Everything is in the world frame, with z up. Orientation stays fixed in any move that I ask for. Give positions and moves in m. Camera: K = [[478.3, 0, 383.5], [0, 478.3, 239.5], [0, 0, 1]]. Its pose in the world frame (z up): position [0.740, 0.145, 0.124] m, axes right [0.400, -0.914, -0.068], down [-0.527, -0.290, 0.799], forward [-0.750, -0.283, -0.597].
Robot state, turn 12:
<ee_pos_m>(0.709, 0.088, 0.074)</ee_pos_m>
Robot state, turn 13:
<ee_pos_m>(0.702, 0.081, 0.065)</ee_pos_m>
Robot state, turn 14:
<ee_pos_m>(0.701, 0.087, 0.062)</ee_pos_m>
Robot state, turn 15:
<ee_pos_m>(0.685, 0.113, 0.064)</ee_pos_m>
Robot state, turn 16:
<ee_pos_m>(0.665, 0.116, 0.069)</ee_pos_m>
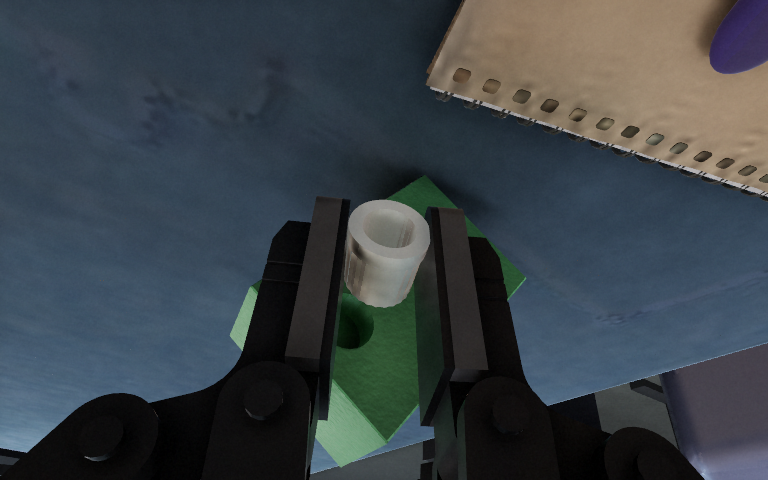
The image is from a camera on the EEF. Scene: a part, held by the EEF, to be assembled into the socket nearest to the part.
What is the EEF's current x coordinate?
0.665 m
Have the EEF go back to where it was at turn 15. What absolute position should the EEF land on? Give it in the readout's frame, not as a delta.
(0.685, 0.113, 0.064)
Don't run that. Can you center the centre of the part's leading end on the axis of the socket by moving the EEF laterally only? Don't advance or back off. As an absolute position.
(0.665, 0.114, 0.064)
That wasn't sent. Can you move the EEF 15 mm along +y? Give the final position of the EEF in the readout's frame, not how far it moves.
(0.665, 0.131, 0.069)
